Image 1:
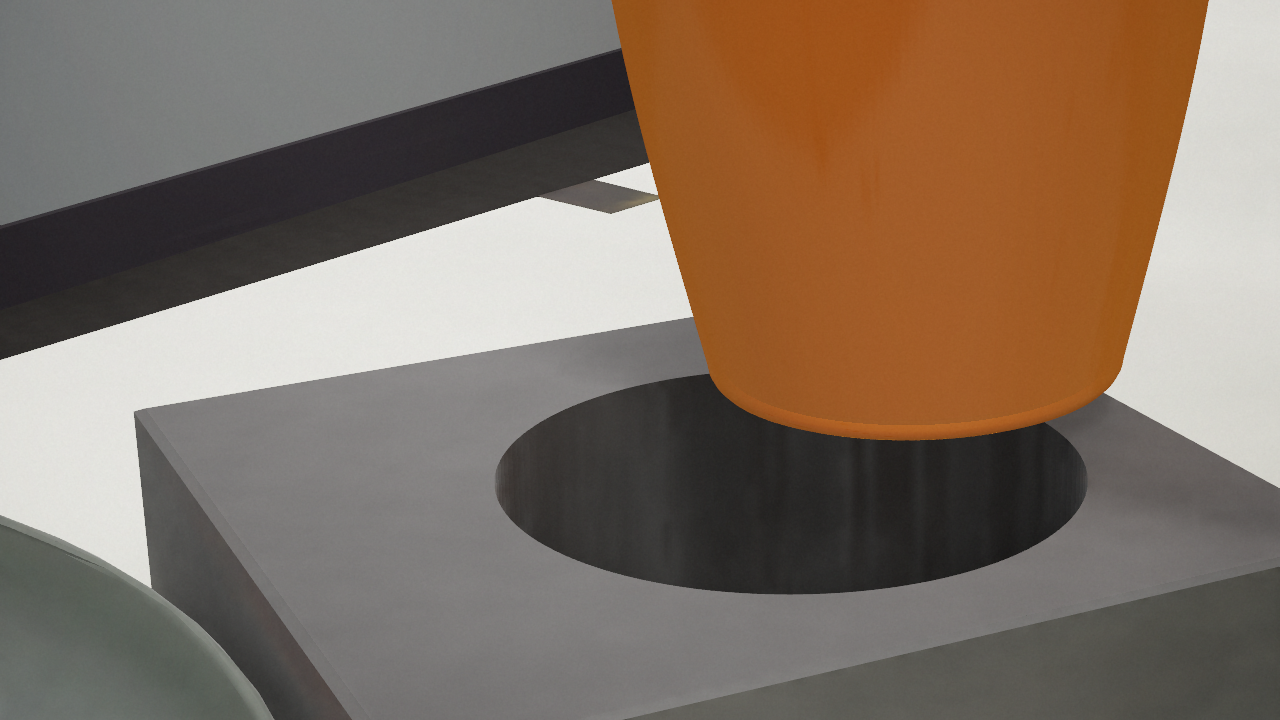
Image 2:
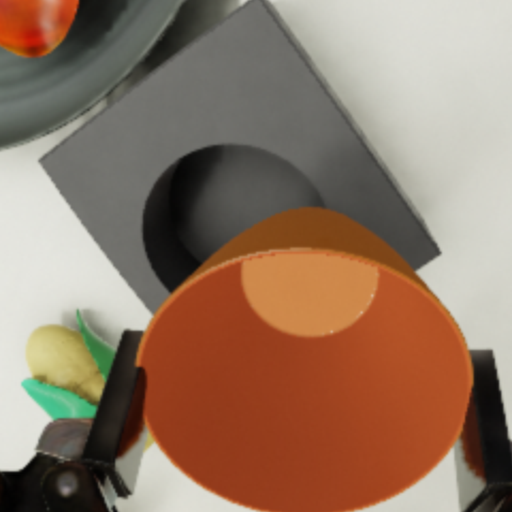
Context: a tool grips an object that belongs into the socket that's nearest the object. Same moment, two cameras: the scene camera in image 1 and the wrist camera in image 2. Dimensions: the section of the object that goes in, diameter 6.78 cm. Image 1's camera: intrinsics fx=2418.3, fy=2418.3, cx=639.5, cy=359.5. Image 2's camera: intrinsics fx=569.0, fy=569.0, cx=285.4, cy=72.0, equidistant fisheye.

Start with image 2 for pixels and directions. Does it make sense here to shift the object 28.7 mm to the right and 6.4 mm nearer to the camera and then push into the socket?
No. That move goes the wrong way. Shift the object 28.7 mm to the left and 6.4 mm nearer to the camera. Then slide it straight in.
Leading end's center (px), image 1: (914, 371)
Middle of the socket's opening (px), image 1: (789, 469)
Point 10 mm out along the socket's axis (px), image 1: (788, 389)
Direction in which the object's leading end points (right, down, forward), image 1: [0.05, 0.94, 0.33]
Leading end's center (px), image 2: (310, 275)
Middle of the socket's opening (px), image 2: (235, 238)
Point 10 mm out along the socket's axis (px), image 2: (230, 248)
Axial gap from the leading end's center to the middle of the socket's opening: 3.1 mm
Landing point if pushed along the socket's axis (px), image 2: (310, 271)
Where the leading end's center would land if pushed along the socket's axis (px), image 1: (913, 394)
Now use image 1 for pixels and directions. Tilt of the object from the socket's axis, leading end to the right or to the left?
Right
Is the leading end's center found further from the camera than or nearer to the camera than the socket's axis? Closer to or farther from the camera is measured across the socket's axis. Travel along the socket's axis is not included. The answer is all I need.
Further
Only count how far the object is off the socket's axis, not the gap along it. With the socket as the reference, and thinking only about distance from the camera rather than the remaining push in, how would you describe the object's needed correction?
Closer to the camera
